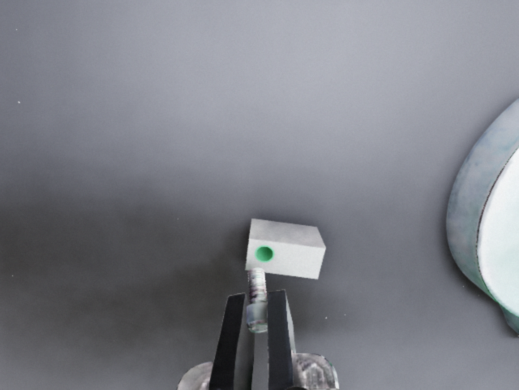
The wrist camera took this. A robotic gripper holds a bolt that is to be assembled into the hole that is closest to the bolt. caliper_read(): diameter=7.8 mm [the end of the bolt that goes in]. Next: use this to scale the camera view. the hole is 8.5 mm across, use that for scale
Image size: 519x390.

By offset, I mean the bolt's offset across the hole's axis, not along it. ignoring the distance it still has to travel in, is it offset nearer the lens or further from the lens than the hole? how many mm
further from the lens, 4 mm

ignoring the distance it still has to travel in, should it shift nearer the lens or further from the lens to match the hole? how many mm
nearer the lens, 4 mm

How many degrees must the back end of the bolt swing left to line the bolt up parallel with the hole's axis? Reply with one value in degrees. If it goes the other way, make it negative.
7

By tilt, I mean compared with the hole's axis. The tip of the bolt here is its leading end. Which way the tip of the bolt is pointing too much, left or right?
It points too much to the left.

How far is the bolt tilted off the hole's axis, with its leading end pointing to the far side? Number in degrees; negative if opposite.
-24
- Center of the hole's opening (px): [264, 253]
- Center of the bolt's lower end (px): [256, 271]
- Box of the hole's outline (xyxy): [256, 246, 273, 261]
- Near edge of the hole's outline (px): [264, 246]
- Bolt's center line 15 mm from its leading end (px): [258, 304]
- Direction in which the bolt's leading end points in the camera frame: [-0.08, -0.69, 0.72]
